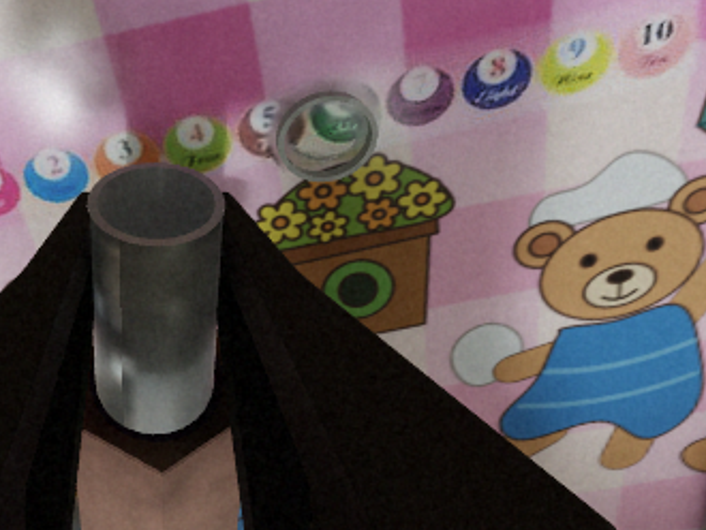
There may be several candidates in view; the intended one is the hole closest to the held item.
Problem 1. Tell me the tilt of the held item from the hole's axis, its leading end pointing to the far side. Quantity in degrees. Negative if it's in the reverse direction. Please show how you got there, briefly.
Leading end at (154, 376)
30 mm back along its center line: (155, 269)
If it were straight, that would be at (153, 271)
The difference has a component of 1.7 px to the far side
At about 3.65 px/mm, that's 1.7 / 3.65 = 0.5 mm
Its tail end leans asin(0.5 / 30) = 1° that way, so its leading end points to the near side
Final answer: -1
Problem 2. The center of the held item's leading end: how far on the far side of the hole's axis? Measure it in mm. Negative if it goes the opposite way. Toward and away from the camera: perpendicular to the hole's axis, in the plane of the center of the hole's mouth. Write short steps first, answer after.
Leading end at (154, 376), hole at (156, 374)
Gap along the axis ≈ 3.4 mm
Pushed straight in, it lands at (154, 386)
Its miss has a component of 12.3 px to the near side
Scale that way ≈ 4.03 px/mm
Offset = 12.3 / 4.03 = 3.1 mm
Final answer: -3.1
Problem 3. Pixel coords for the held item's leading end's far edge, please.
(153, 328)
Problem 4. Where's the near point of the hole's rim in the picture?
(157, 432)
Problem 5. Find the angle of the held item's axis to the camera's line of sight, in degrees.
38
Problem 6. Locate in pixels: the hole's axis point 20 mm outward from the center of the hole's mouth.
(156, 309)
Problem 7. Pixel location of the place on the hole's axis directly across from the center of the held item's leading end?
(156, 363)
